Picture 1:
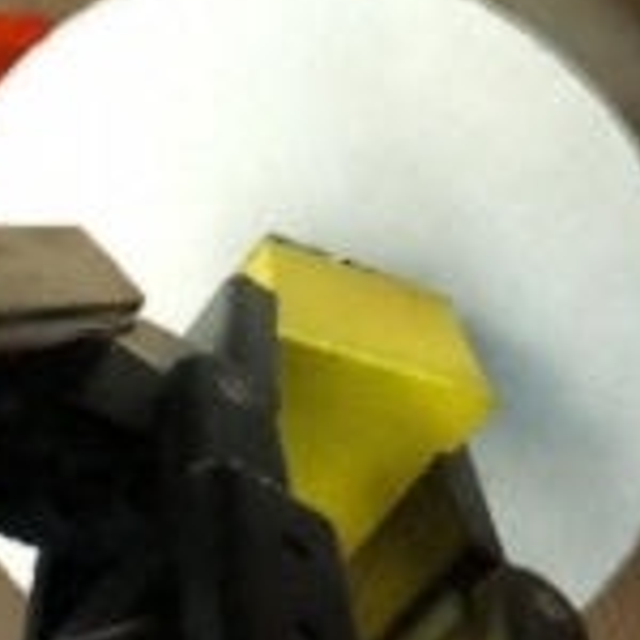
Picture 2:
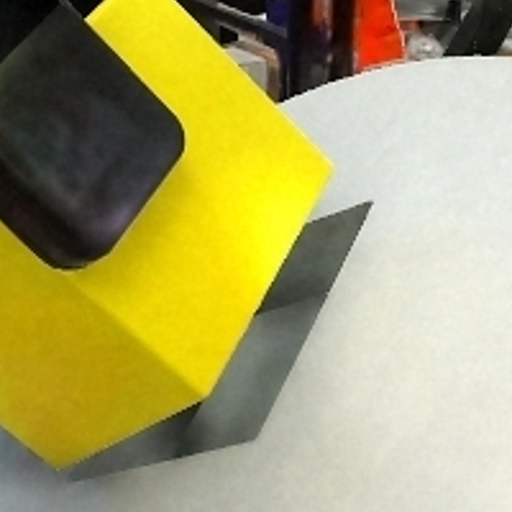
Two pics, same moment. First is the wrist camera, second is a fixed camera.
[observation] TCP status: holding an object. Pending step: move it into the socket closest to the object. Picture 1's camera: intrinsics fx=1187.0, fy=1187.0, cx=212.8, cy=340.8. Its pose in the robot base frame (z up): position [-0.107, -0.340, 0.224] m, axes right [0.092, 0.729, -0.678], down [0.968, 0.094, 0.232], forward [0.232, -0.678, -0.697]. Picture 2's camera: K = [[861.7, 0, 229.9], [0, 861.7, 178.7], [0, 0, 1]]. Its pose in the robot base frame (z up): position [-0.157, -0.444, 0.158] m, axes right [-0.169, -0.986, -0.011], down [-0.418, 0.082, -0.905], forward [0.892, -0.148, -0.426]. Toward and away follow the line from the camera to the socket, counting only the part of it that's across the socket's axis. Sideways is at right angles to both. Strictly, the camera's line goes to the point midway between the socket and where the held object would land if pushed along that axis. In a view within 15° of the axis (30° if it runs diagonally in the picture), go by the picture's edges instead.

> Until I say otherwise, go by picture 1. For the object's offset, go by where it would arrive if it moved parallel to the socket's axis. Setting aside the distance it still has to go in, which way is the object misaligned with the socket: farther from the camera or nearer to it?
Nearer
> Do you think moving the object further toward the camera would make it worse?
Yes
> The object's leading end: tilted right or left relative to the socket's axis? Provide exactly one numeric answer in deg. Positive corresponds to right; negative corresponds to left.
-12
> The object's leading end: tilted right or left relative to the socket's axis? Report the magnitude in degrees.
12° left
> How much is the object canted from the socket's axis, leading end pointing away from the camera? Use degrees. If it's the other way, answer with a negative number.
-2
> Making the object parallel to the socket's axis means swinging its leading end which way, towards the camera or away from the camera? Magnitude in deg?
2° away
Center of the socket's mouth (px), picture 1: (280, 364)
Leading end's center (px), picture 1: (275, 364)
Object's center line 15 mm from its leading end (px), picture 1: (278, 405)
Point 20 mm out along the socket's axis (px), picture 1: (261, 401)
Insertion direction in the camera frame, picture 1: [0.19, -0.25, 0.95]
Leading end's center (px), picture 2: (201, 314)
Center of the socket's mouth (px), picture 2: (225, 335)
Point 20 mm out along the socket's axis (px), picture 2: (143, 235)
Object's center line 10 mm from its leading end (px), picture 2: (150, 265)
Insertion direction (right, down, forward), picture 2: [0.53, 0.72, 0.44]
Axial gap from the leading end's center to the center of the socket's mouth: 6 mm
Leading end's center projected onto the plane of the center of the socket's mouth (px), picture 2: (226, 343)
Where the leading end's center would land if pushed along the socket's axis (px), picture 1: (281, 354)
